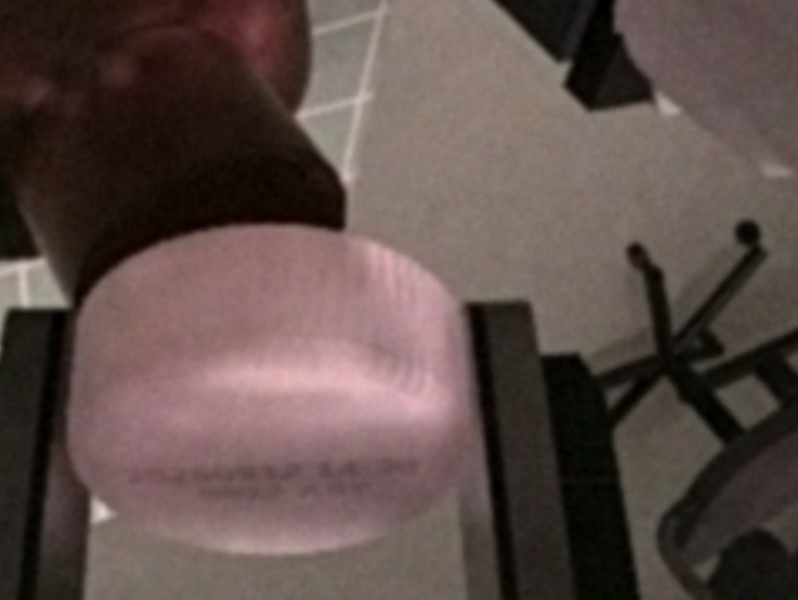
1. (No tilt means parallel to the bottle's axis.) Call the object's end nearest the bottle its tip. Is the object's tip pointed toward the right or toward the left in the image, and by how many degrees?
Toward the right, 27°
